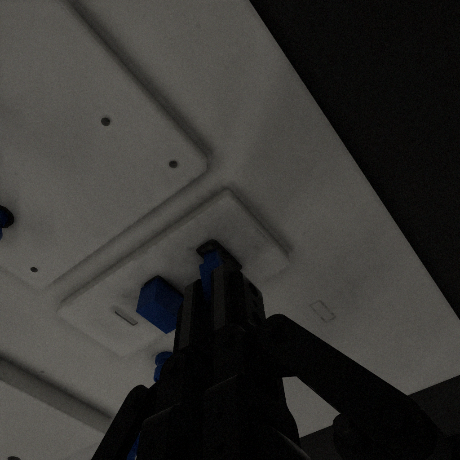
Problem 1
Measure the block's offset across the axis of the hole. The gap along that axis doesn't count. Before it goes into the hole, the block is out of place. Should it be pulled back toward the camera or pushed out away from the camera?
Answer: Pulled back

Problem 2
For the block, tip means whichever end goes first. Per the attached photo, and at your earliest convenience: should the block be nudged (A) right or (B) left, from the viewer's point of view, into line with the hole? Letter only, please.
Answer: A

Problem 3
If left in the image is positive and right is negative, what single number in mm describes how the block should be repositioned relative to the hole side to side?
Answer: -1 mm

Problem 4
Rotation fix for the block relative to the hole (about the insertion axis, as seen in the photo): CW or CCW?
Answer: CCW

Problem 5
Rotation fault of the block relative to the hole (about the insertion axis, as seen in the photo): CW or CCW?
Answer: CW

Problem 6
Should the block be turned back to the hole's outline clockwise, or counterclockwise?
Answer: counterclockwise
